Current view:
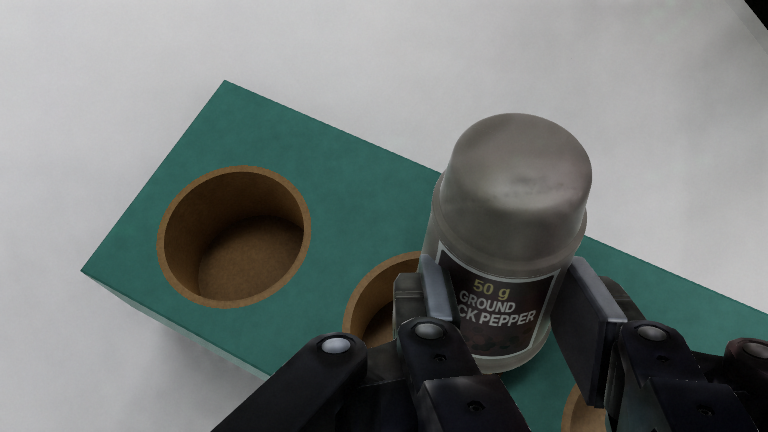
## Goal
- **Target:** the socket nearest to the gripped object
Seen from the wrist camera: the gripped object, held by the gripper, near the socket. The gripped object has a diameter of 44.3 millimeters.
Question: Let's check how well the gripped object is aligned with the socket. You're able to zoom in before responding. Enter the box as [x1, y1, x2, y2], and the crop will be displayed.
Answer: [230, 2, 660, 432]
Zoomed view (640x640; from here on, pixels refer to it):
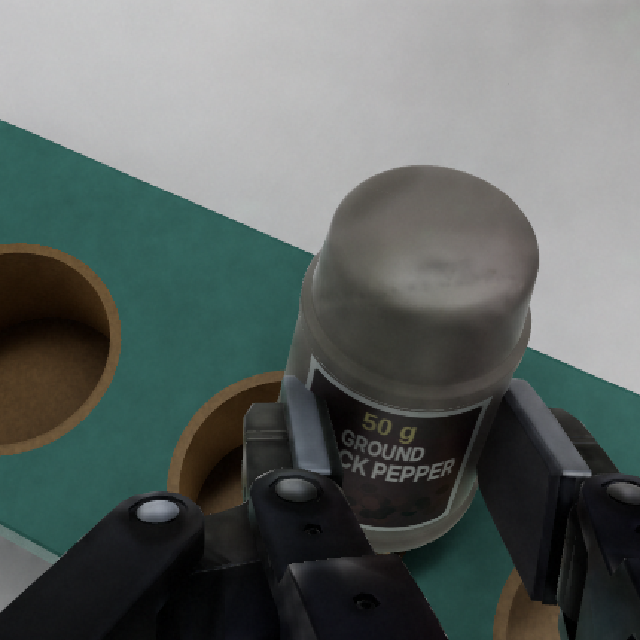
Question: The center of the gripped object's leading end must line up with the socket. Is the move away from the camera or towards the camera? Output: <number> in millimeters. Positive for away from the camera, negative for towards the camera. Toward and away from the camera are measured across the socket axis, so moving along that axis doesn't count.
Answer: -8
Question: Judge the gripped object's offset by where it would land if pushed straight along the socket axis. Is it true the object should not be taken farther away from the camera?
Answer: Yes
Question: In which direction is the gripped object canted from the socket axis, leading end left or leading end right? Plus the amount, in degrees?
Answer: Left, 1 degree
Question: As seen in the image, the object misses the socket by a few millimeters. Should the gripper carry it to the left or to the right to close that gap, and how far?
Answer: To the left, 15 mm
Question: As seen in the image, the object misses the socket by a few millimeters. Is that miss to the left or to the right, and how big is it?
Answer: To the right, 15 mm
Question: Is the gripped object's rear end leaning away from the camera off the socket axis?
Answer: Yes
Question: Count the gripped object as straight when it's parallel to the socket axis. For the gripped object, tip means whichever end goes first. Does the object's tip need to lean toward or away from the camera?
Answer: It needs to lean away from the camera.
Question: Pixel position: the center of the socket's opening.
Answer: [292, 486]
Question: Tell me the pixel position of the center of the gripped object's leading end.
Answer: [370, 454]
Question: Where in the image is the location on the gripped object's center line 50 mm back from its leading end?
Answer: [414, 307]
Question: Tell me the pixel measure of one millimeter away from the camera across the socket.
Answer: 4.6
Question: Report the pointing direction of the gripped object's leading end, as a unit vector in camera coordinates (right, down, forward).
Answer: [-0.03, 0.60, 0.80]
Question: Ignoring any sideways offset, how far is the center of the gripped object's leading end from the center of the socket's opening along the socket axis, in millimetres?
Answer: Can't tell exactly when looking along the axis: roughly 3 to 24 mm. A side view would help.
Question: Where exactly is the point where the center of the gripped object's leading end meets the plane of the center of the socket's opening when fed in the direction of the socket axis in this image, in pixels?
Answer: [366, 465]
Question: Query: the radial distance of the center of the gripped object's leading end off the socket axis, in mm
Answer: 17 mm
